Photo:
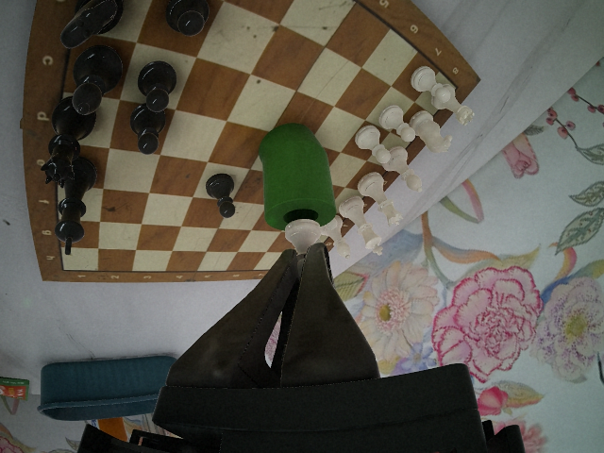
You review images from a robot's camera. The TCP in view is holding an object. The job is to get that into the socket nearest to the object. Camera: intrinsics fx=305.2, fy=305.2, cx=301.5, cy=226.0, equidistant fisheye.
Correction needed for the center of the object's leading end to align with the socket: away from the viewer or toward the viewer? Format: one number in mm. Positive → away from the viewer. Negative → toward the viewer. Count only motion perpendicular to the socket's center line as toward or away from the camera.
4.2

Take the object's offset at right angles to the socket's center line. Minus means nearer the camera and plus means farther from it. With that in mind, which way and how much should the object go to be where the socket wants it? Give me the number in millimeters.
+4.2 mm

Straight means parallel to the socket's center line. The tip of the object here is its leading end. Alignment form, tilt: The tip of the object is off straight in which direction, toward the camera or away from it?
The tip is off straight by 6° away from the camera.

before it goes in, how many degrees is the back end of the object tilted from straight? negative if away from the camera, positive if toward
+6°

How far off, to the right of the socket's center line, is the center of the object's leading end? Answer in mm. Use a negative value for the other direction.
0.3
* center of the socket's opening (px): (300, 217)
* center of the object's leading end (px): (302, 227)
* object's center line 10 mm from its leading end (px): (304, 247)
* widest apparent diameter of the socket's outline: 35 px
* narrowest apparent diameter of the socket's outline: 15 px
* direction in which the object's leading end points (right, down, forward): [-0.07, -0.86, 0.50]
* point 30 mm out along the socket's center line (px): (307, 279)
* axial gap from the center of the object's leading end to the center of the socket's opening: 7.3 mm
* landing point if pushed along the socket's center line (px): (301, 213)
